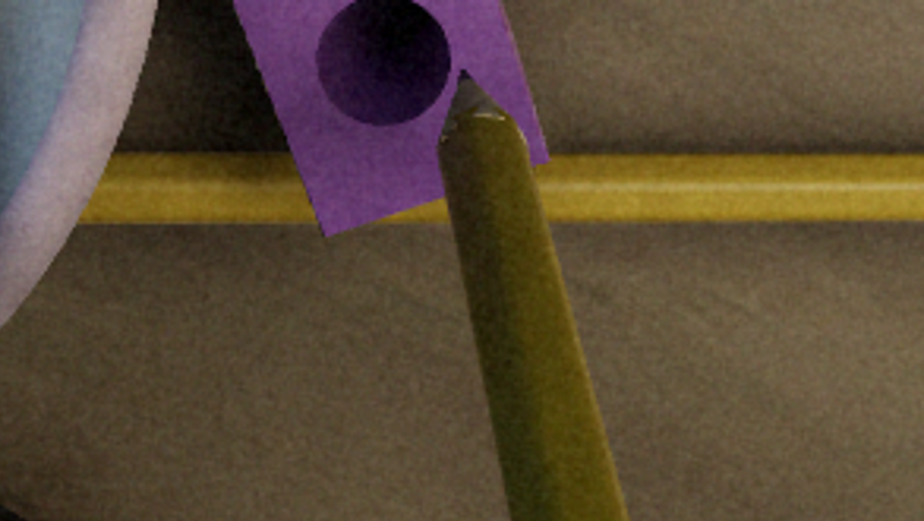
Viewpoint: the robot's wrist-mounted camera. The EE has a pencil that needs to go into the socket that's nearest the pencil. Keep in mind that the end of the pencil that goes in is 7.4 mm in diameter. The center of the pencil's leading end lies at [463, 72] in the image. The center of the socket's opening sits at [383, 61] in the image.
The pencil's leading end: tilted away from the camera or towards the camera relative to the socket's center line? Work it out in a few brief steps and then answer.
Leading end at [463, 72]
50 mm back along its center line: [530, 355]
If it were straight, that would be at [516, 314]
The difference has a component of 43.5 px away from the camera
At about 13.1 px/mm, that's 43.5 / 13.1 = 3.3 mm
Its rear end leans asin(3.3 / 50) = 4° that way, so its leading end points towards the camera
Answer: Towards
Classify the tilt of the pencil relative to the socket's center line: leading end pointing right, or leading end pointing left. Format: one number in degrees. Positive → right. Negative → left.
-1
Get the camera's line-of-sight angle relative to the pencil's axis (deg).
23°
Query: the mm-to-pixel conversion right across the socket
11.3
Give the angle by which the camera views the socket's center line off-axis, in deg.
19°
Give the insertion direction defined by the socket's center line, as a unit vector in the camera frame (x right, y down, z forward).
[-0.08, -0.51, 0.85]
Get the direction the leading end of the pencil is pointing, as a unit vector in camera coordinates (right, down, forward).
[-0.10, -0.57, 0.82]
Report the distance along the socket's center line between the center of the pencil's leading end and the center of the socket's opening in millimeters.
5.7 mm
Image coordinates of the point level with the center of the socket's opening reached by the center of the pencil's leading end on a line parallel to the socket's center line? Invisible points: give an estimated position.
[458, 50]
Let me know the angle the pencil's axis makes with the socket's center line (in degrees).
4°
